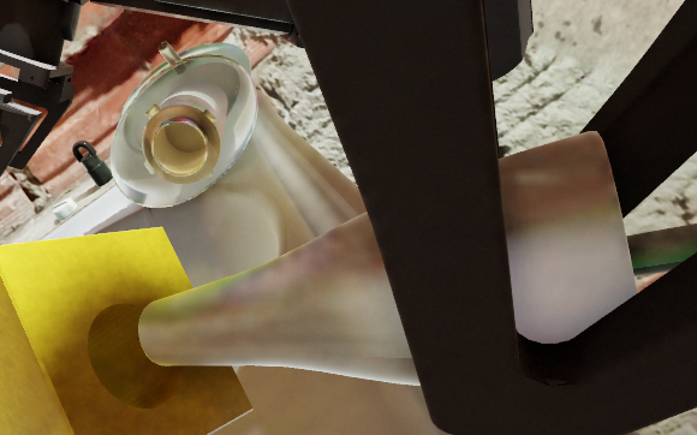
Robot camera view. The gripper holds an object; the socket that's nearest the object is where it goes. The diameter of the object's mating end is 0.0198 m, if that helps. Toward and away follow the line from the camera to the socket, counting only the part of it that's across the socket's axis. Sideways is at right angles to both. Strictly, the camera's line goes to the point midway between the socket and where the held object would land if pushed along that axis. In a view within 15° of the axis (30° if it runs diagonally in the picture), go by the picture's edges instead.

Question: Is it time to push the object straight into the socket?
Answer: Not yet. Tilt the object's back end 19 deg up in the image and 3 deg closer to the camera, pivoting on its leading end. Move the object 1 mm down in the image and 3 mm closer to the camera. Then guide it straight in.
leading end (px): (159, 333)
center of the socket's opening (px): (138, 354)
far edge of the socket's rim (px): (171, 331)
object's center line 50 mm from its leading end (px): (444, 286)
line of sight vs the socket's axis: 41 deg
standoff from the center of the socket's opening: 5 mm
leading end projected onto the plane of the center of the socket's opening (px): (145, 343)
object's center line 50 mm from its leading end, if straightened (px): (387, 176)
